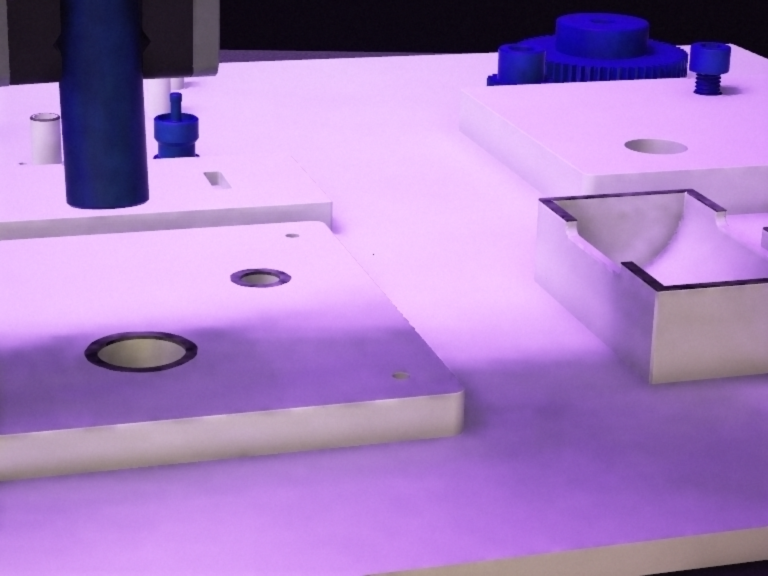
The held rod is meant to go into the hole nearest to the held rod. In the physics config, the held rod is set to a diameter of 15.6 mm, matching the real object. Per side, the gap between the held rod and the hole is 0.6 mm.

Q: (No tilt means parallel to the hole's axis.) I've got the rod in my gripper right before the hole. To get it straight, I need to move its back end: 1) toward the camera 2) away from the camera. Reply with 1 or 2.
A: 1
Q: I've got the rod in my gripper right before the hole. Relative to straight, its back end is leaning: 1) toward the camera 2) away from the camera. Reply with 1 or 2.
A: 2
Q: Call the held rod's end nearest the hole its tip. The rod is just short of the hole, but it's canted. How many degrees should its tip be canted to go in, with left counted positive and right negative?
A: +2°
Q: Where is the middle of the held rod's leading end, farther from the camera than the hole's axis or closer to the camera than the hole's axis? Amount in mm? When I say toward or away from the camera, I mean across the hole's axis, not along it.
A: farther, 4.0 mm
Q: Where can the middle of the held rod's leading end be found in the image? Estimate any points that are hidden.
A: (108, 203)
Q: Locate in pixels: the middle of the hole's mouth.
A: (141, 351)
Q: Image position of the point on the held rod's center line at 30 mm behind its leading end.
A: (98, 44)
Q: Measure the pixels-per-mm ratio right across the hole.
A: 5.2
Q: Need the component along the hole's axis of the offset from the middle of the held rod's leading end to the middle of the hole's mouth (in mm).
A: 28.9 mm
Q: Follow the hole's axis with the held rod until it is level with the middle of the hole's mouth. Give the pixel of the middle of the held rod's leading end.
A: (112, 344)
